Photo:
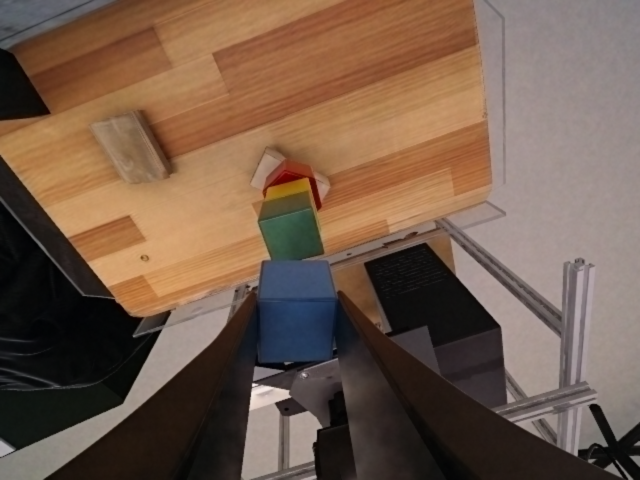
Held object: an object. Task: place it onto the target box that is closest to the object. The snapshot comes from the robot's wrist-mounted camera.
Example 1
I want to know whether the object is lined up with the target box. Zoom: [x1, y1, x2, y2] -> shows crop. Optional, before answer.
[190, 150, 390, 350]
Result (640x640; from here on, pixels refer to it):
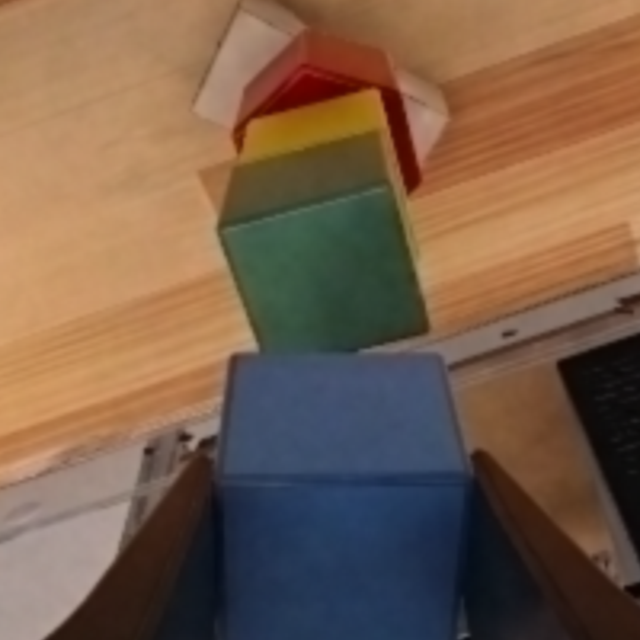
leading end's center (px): [335, 444]
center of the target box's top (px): [325, 282]
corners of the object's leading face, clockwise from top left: [227, 349], [445, 349], [429, 529], [232, 532]
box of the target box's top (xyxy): [212, 182, 430, 375]
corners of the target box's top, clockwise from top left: [212, 226], [391, 182], [430, 334], [265, 375]
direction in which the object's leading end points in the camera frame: [-0.10, -0.45, 0.89]
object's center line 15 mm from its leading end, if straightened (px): [336, 514]
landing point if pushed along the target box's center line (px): [332, 334]

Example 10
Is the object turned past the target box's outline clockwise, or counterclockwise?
clockwise

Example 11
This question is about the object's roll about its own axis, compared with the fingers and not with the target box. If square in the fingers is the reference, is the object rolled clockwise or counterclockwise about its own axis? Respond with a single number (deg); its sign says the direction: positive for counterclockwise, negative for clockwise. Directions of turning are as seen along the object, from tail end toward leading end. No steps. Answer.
-0.5

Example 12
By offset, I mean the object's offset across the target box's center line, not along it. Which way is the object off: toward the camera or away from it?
Away from the camera, 9.6 mm.

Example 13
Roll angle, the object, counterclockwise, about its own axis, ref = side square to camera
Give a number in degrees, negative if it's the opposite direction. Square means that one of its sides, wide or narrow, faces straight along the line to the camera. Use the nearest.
-3.7

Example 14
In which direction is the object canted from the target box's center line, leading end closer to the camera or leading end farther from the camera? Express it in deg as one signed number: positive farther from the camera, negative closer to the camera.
-0.6
